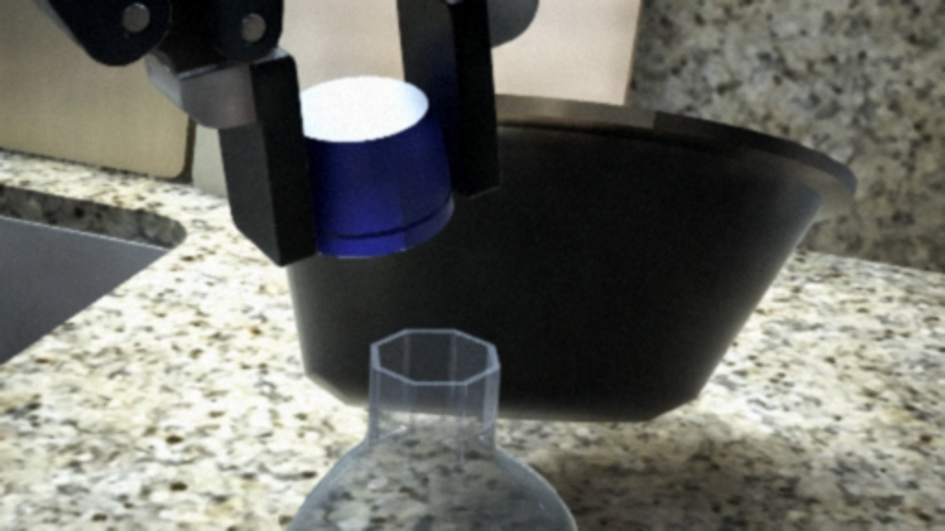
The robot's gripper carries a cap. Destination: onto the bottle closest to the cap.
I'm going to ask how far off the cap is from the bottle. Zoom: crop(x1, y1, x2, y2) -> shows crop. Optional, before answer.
crop(60, 1, 590, 531)
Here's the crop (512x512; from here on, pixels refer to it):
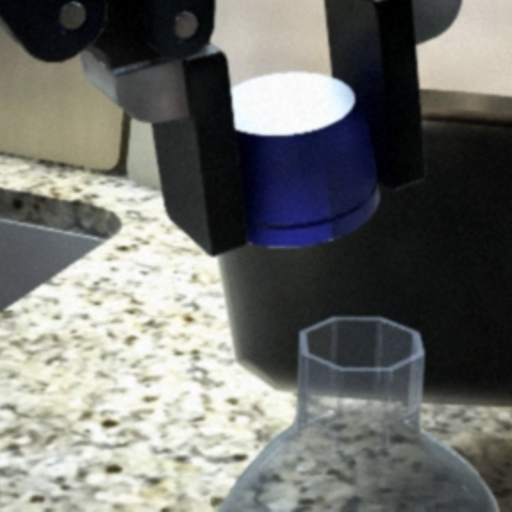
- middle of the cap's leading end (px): (295, 206)
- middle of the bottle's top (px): (361, 342)
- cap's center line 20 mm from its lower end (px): (286, 110)
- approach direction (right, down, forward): [-0.05, 0.92, 0.38]
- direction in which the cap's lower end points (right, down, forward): [0.04, 0.85, 0.53]
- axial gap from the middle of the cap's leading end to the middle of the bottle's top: 31.0 mm
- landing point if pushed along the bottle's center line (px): (291, 356)
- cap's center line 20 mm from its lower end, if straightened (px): (298, 103)
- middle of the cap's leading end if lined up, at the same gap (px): (367, 196)
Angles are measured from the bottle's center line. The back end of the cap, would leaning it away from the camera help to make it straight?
Yes
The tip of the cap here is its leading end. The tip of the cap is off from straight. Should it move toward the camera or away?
toward
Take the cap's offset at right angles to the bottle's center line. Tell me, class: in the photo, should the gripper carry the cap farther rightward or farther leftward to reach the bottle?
It should carry it farther rightward.
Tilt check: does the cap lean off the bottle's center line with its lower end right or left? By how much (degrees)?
right, 6 degrees
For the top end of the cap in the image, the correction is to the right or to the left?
right
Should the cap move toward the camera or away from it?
away
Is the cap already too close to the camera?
Yes
